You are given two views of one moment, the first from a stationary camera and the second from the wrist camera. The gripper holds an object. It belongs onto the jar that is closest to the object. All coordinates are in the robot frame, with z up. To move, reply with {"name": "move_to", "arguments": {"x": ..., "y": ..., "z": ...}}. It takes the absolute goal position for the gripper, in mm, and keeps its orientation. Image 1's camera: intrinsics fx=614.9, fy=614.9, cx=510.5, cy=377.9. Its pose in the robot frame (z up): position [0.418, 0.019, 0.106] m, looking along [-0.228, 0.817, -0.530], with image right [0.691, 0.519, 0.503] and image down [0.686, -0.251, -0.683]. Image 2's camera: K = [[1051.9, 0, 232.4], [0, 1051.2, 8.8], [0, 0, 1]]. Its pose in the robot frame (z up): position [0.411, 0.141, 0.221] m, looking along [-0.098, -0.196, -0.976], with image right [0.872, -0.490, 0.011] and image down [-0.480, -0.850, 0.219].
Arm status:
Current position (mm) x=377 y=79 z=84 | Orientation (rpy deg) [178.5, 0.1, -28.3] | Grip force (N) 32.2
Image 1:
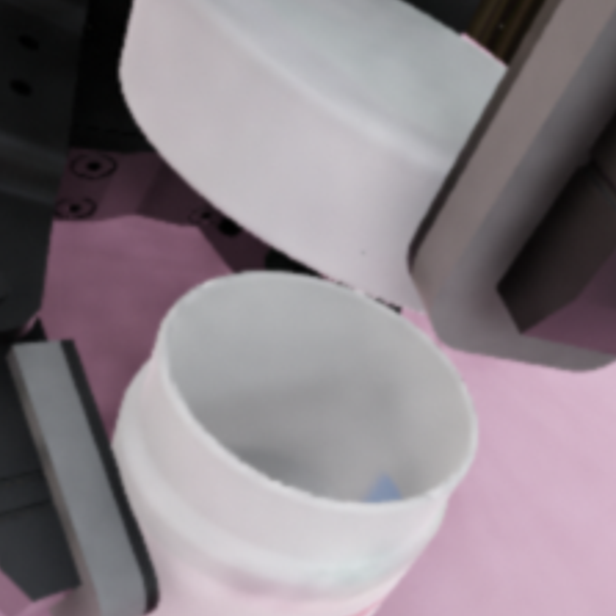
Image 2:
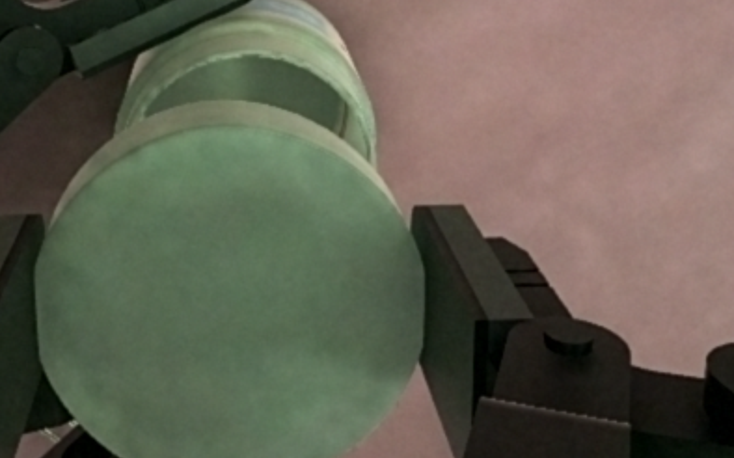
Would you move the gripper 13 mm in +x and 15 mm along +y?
{"name": "move_to", "arguments": {"x": 390, "y": 94, "z": 84}}
